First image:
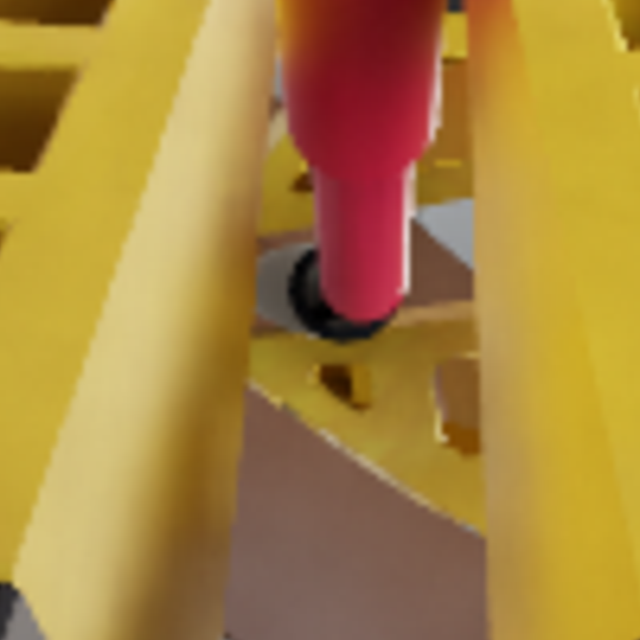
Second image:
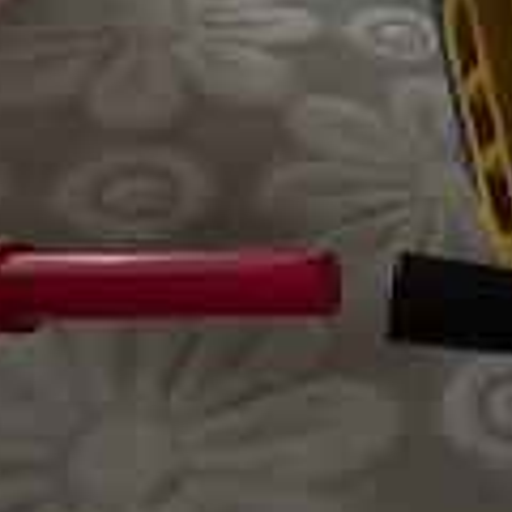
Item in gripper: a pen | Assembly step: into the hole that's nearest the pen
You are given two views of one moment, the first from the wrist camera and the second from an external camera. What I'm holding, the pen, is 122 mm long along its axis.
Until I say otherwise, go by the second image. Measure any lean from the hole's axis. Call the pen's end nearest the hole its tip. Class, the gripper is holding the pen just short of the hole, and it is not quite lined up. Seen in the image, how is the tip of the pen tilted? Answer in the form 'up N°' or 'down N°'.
up 8°
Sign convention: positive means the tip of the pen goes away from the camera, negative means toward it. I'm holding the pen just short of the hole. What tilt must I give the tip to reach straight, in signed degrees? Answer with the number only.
22
